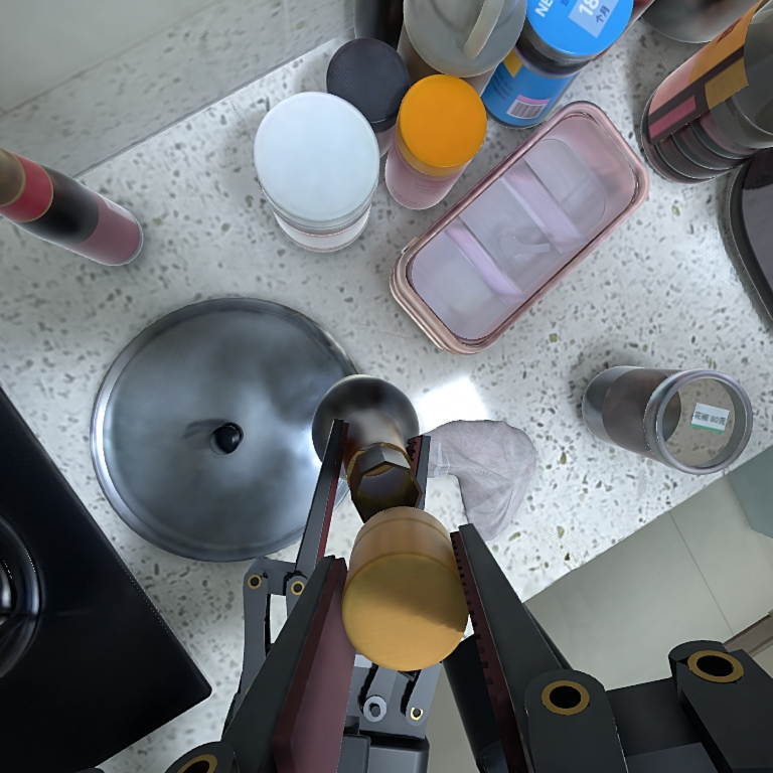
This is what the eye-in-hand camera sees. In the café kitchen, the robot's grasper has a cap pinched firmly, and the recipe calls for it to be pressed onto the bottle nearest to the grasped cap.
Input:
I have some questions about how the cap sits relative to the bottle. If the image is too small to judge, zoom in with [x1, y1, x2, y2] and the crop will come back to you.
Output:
[280, 360, 550, 630]
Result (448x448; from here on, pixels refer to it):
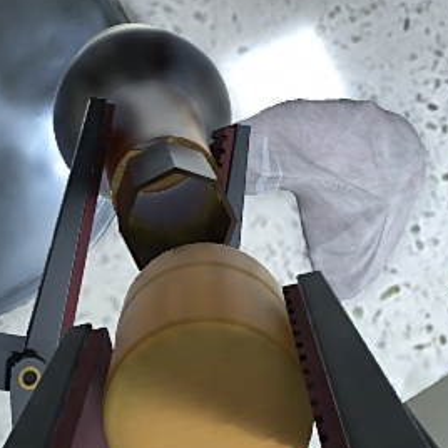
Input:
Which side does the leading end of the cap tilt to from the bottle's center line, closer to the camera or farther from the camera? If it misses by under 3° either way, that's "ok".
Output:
ok
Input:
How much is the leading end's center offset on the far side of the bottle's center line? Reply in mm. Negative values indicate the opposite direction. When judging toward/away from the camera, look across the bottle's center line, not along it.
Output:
9
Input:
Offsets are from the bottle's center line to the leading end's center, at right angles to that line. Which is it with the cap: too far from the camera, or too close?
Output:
Too far from the camera, 9 mm.
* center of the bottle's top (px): (178, 225)
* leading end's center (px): (205, 322)
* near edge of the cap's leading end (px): (179, 245)
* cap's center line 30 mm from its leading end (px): (207, 413)
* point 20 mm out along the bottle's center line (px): (188, 254)
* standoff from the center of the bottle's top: 33 mm
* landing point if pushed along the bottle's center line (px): (185, 262)
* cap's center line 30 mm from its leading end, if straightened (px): (231, 403)
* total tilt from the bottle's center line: 8°
